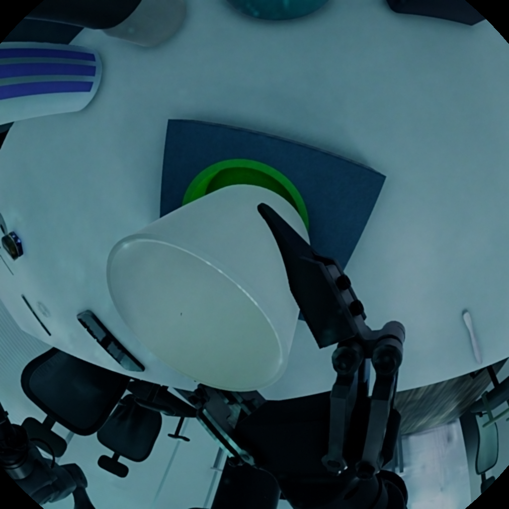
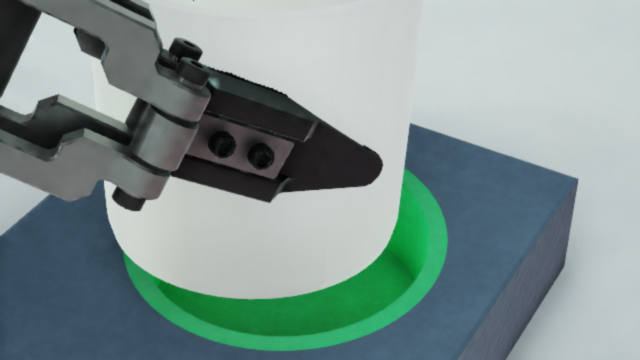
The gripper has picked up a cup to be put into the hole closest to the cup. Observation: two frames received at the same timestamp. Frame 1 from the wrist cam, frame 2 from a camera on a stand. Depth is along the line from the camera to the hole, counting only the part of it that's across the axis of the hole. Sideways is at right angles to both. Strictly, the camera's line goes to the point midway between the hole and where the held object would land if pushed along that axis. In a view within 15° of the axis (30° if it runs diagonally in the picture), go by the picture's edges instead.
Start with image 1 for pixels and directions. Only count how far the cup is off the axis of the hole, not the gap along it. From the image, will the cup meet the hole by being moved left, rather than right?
Yes

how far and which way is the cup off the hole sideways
10 mm right

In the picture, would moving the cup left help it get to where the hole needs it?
Yes

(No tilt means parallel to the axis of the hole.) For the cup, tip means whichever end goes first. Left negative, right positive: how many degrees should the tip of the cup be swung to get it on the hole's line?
-6°

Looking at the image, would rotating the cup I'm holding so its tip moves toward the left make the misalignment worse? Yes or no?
No

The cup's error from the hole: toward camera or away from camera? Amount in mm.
Away from camera, 1 mm.

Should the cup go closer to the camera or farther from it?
Closer

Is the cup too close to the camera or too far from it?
Too far
